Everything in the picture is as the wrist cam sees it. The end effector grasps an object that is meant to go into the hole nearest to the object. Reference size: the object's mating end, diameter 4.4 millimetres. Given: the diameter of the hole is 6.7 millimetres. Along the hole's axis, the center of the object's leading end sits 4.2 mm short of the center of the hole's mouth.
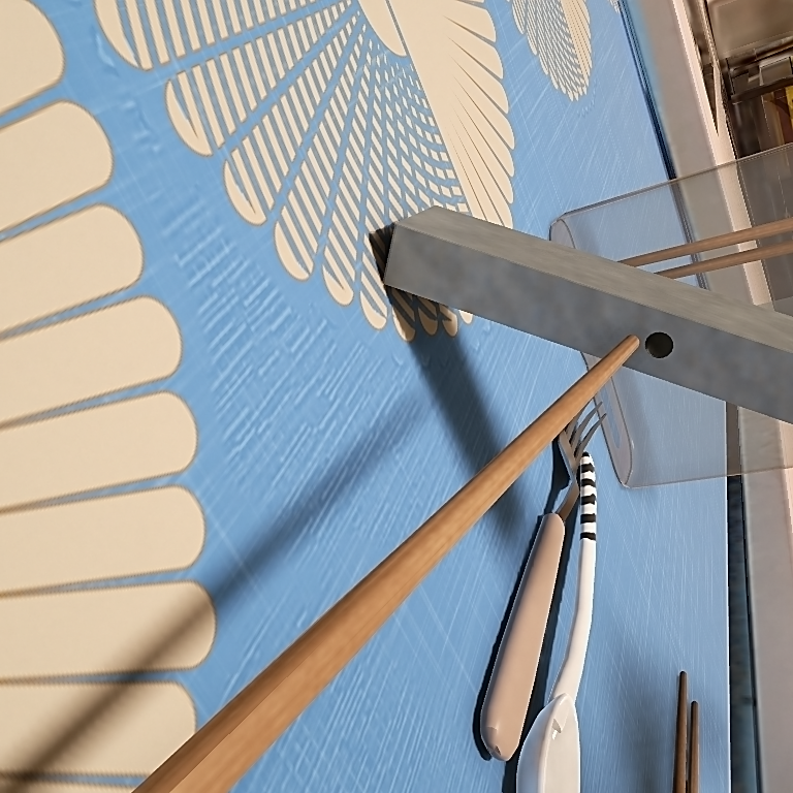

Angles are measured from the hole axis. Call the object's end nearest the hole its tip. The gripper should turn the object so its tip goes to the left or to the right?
So the tip goes to the left.
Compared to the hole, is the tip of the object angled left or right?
Right.
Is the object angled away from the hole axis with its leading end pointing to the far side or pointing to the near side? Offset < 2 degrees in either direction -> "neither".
near side
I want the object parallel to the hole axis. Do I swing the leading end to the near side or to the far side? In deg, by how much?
6.5 degrees to the far side
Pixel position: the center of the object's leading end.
(633, 340)
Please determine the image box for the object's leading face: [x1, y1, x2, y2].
[625, 333, 640, 347]
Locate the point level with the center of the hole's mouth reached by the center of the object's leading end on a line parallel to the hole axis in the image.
(635, 335)
